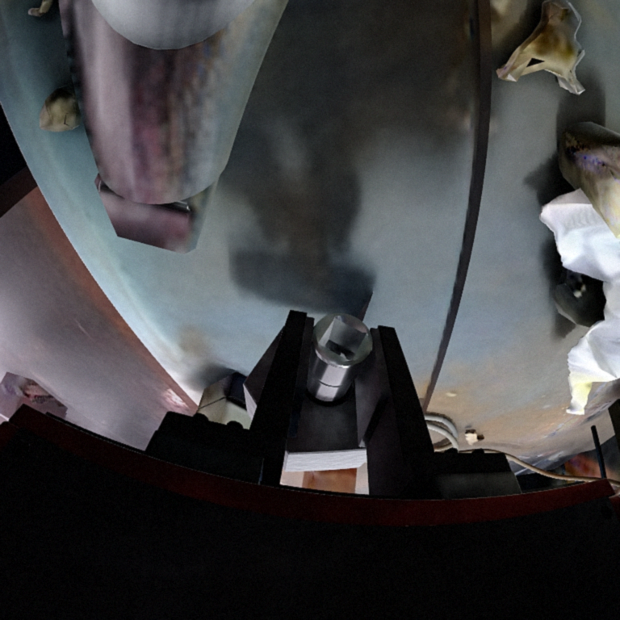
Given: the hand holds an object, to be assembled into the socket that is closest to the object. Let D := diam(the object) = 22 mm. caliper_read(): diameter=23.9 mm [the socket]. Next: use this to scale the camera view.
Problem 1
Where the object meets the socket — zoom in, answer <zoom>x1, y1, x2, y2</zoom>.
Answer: <zoom>250, 290, 400, 440</zoom>
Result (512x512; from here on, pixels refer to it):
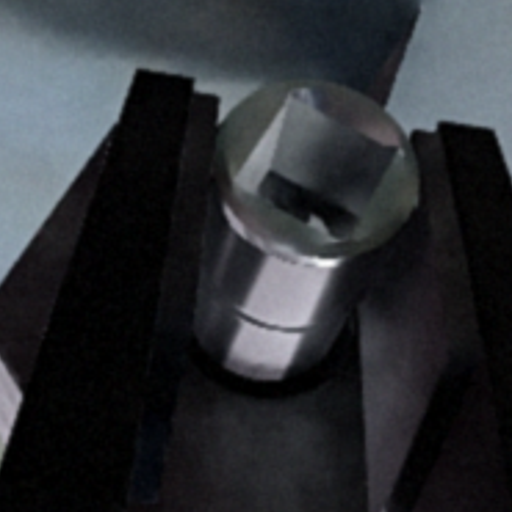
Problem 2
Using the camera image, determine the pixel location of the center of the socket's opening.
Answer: (264, 316)
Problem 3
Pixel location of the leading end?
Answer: (263, 312)
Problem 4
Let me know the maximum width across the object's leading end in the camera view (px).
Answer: 151 px
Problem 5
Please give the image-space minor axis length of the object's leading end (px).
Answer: 134 px
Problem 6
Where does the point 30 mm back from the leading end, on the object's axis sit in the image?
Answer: (304, 200)
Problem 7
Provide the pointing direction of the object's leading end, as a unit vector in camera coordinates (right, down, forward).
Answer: [-0.10, 0.59, 0.80]
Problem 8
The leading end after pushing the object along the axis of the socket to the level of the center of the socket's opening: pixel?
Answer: (262, 315)
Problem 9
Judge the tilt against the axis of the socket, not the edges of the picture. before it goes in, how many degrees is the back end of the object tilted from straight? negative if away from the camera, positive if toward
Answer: +5°
